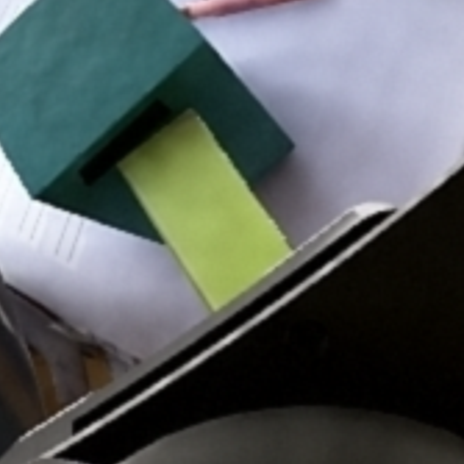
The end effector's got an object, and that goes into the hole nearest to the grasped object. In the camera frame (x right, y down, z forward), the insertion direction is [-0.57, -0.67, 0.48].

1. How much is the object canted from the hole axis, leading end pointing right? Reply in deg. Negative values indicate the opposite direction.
4

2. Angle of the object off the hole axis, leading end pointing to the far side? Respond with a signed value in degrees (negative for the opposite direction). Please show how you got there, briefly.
Leading end at [156, 138]
30 mm back along its center line: [215, 227]
If it were straight, that would be at [221, 220]
The difference has a component of 2.5 px to the far side
At about 1.29 px/mm, that's 2.5 / 1.29 = 1.9 mm
Its tail end leans asin(1.9 / 30) = 4° that way, so its leading end points to the near side
Answer: -4

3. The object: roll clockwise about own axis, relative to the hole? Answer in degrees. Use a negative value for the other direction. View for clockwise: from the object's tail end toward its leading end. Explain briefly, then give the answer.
Across its leading end, its midline runs from [119, 166] to [193, 109]
Matched to the hole, that would run from [120, 166] to [193, 109]
So it's rolled about 1° clockwise
Answer: 1

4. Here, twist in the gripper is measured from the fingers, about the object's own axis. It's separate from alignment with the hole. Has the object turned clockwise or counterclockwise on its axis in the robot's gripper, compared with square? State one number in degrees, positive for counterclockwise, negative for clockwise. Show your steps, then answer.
Across its leading end, its midline runs from [119, 166] to [193, 109]
Square in the fingers, that would run from [120, 166] to [193, 109]
So it's rolled about 1° clockwise
Answer: -1

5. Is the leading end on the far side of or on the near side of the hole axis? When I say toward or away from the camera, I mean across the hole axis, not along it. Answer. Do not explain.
Far side

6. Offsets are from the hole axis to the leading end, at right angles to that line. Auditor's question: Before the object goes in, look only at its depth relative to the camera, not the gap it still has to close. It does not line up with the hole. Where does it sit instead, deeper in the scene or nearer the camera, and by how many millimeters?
Deeper in the scene, 4.7 mm
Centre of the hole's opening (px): [122, 144]
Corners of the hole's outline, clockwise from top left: [70, 178], [157, 98], [173, 111], [89, 187]
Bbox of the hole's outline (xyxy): [70, 98, 173, 187]
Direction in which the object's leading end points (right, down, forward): [-0.53, -0.74, 0.43]
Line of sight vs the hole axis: 61°
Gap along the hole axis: 2.2 mm
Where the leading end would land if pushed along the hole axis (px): [151, 132]
